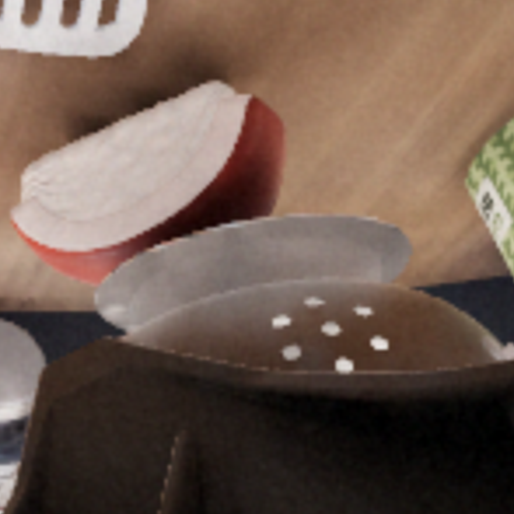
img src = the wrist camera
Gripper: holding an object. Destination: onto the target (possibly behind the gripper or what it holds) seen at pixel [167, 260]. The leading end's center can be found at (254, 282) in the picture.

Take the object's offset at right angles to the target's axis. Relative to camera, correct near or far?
Far

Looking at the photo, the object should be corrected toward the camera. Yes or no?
No

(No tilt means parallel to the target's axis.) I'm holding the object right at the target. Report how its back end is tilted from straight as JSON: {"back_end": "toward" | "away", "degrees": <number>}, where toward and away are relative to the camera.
{"back_end": "away", "degrees": 3}

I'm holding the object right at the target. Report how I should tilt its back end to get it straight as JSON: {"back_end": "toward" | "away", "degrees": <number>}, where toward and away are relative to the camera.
{"back_end": "toward", "degrees": 3}

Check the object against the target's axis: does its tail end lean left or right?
left

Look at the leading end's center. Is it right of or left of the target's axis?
right

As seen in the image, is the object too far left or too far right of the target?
Too far right
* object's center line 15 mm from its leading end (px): (267, 356)
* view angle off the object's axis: 69°
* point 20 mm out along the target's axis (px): (193, 349)
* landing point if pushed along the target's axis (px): (236, 230)
